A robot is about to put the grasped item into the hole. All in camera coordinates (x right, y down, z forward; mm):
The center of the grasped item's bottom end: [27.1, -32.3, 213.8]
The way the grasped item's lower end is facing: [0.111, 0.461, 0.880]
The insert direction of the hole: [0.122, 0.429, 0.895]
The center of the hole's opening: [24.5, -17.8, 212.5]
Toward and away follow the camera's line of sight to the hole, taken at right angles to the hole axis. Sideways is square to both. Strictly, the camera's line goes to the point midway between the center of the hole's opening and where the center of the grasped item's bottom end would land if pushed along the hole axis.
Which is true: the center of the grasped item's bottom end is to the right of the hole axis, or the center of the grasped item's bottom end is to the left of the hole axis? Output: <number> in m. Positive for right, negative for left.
+0.0028
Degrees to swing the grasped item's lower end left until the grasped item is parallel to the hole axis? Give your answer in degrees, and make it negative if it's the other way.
-1
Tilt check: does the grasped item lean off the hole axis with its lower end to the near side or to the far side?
near side
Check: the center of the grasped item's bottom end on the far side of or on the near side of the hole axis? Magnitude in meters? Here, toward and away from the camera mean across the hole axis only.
0.0137 m to the far side
